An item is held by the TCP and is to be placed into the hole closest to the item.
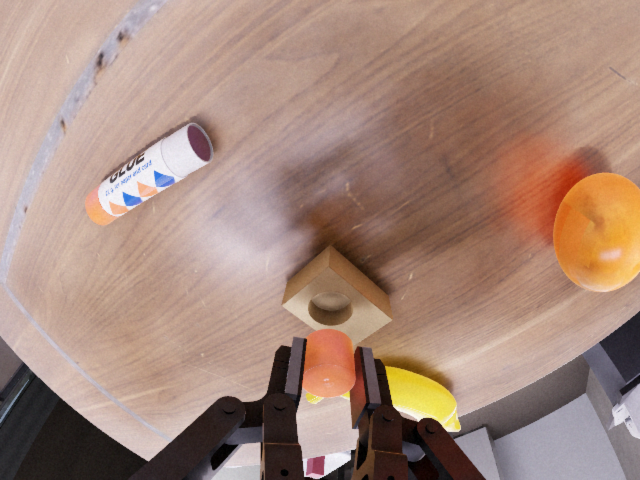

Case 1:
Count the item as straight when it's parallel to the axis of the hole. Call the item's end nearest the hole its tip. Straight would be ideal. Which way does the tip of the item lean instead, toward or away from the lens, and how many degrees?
Away from the lens, 6°
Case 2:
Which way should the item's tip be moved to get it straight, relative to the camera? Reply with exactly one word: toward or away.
toward
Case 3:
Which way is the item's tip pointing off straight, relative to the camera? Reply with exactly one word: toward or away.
away
